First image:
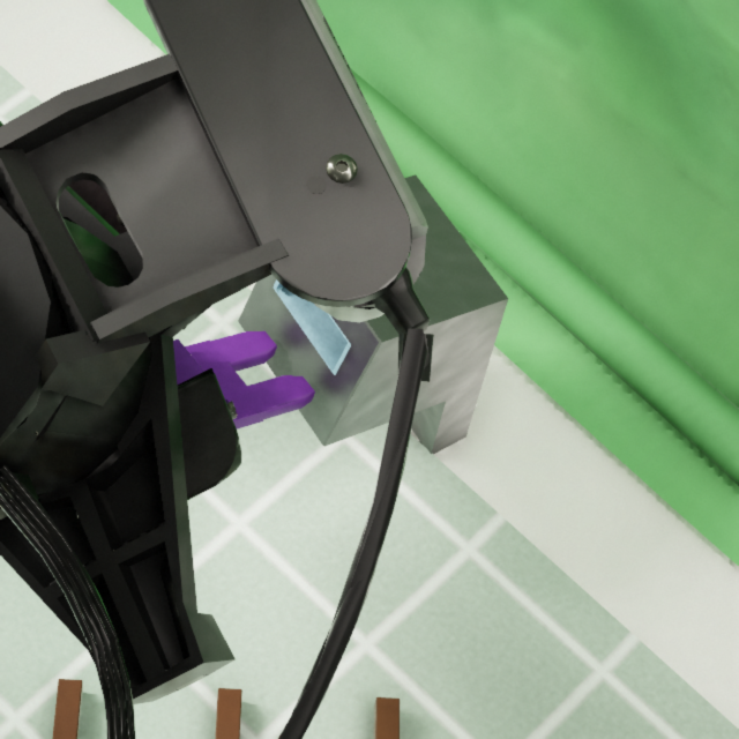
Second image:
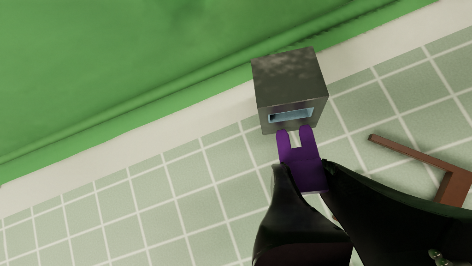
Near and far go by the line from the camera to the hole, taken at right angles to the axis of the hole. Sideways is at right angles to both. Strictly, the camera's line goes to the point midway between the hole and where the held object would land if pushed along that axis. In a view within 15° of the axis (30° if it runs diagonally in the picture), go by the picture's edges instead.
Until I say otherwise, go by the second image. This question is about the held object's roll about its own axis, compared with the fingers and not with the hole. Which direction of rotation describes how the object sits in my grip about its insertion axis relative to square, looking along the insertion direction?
Counterclockwise

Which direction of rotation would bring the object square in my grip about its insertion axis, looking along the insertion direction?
Clockwise

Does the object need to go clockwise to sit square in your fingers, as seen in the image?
Yes

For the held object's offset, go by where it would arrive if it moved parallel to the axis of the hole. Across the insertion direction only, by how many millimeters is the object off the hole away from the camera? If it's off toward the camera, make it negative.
+16.7 mm

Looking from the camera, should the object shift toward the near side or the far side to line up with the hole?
Near side

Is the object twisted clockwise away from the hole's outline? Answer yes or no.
No

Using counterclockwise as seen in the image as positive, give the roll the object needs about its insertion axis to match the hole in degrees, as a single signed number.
-8

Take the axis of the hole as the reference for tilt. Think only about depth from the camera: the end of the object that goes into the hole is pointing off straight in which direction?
Away from the camera

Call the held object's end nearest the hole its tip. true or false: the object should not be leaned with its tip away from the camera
true
